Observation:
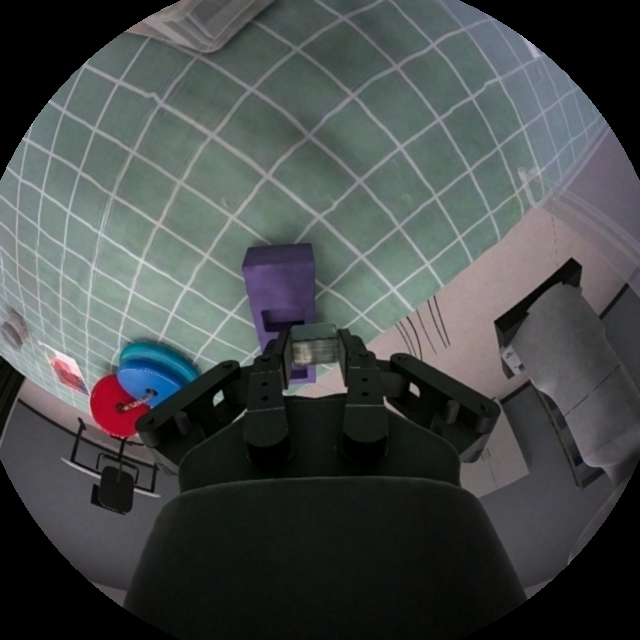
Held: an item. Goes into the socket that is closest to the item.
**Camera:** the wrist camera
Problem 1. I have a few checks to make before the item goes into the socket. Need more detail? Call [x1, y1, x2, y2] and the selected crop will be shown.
[220, 260, 370, 410]
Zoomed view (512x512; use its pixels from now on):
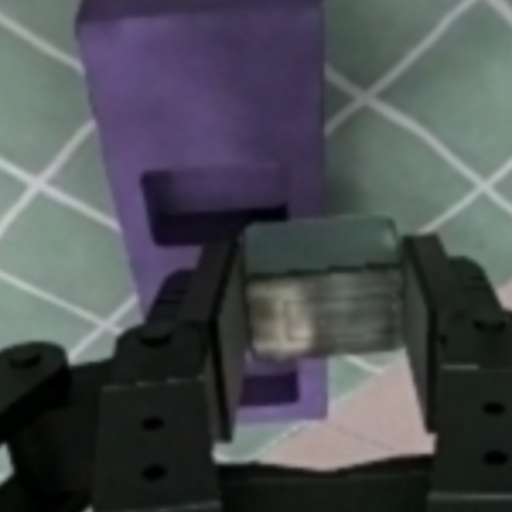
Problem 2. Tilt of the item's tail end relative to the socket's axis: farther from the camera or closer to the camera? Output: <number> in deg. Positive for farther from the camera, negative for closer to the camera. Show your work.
If it were straight, the item would be seen about 47° from end-on
It's seen about 36° from end-on
Its tail end leans 47 - 36 = 11° closer to the camera, so its leading end points farther from the camera
So: -11
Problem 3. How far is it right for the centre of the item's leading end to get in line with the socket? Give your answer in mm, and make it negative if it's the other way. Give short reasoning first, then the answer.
Leading end at (320,259), socket at (217,206)
Gap along the axis ≈ 19.9 mm
Pushed straight in, it lands at (312,195)
Its miss has a component of 95.7 px right
Scale that way ≈ 4.45 px/mm
Offset = 95.7 / 4.45 = 21.5 mm
So: -21.5
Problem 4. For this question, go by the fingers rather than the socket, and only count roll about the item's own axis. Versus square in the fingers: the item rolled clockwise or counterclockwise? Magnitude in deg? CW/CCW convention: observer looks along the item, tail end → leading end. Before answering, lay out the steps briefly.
Across its leading end, its midline runs from (246,265) to (393,253)
Square in the fingers, that would run from (246,264) to (393,254)
So it's rolled about 1° counterclockwise
So: 1° counterclockwise
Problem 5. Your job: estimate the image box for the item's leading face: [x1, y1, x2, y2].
[240, 208, 394, 307]
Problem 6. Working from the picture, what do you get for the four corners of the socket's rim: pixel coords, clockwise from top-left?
(138,171), (287,161), (290,239), (154,248)
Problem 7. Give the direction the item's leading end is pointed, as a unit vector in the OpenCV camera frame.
[-0.08, -0.53, 0.84]
